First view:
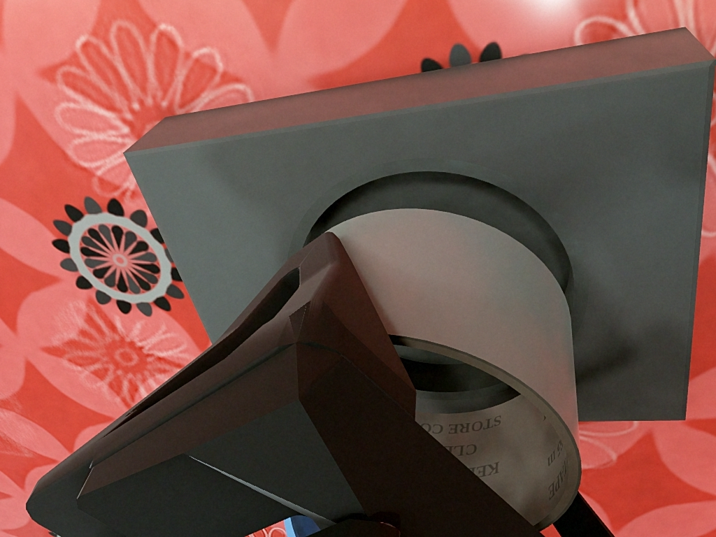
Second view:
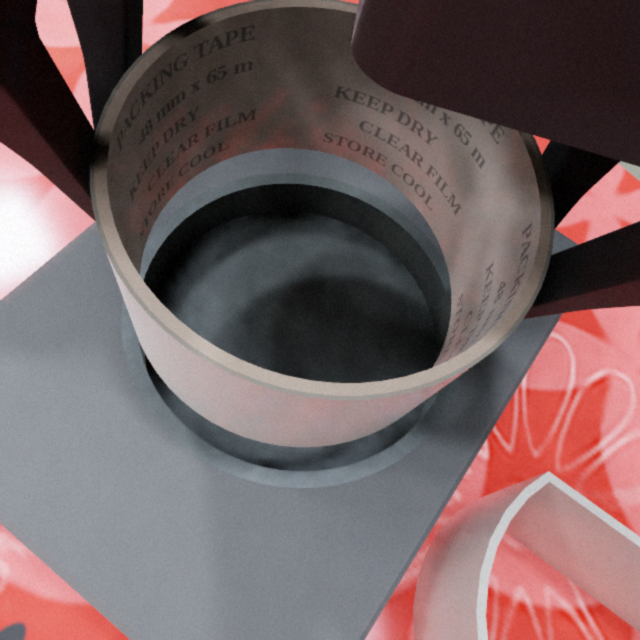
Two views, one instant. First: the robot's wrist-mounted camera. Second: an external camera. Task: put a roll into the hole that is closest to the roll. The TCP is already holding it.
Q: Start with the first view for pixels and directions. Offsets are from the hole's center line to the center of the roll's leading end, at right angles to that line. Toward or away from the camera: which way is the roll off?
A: Toward the camera
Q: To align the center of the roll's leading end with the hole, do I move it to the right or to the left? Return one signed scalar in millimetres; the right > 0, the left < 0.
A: 1
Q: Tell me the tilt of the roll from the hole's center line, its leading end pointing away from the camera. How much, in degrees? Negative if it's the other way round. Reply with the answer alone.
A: -4
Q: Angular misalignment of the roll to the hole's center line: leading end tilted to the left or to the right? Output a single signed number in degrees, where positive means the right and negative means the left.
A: 1
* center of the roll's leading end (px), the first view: x=421, y=327
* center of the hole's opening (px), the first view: x=430, y=295
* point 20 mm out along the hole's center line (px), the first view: x=424, y=337
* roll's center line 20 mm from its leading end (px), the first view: x=411, y=379
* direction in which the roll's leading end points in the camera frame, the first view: [0.21, -0.62, 0.76]
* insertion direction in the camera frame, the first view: [0.19, -0.57, 0.80]
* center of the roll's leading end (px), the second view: x=301, y=278
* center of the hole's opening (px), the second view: x=300, y=311
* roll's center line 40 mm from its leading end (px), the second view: x=330, y=187
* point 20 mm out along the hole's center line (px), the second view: x=309, y=276
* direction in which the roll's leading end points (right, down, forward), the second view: [-0.16, 0.36, 0.92]
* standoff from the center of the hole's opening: 18 mm
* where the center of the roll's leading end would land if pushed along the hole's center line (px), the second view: x=294, y=309
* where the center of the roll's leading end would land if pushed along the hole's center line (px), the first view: x=427, y=291
